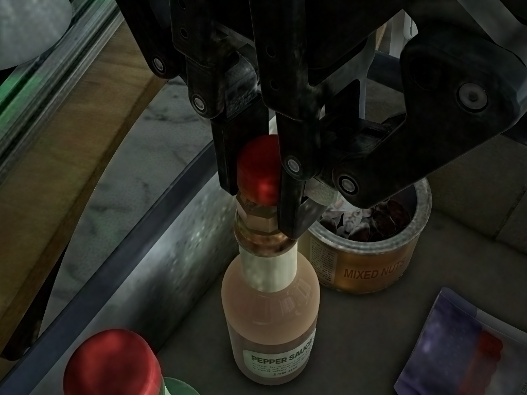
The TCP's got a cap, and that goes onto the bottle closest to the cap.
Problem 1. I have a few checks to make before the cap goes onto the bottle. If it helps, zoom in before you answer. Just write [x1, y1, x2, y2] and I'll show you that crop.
[210, 90, 360, 240]
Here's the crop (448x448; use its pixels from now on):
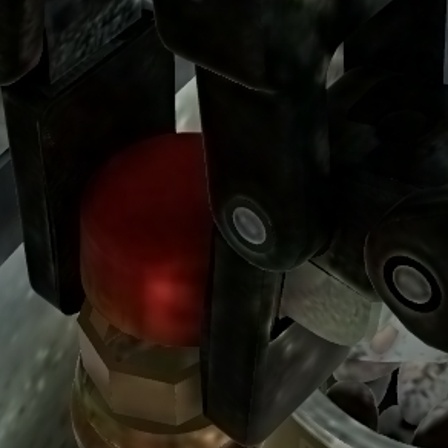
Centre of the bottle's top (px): (163, 310)
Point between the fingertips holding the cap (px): (188, 325)
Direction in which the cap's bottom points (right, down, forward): [0.03, 0.64, 0.77]
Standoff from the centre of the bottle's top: 1.9 mm
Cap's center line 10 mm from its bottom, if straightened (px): (186, 221)
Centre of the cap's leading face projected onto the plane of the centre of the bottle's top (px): (188, 281)
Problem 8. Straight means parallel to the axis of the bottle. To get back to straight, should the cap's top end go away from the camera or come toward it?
Toward
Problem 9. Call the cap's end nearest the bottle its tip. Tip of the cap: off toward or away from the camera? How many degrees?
Toward, 6°
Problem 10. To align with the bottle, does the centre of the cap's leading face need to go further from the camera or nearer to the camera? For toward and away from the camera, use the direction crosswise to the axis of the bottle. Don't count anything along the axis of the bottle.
Nearer
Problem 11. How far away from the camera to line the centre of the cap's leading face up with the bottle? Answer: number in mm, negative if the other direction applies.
-4.1
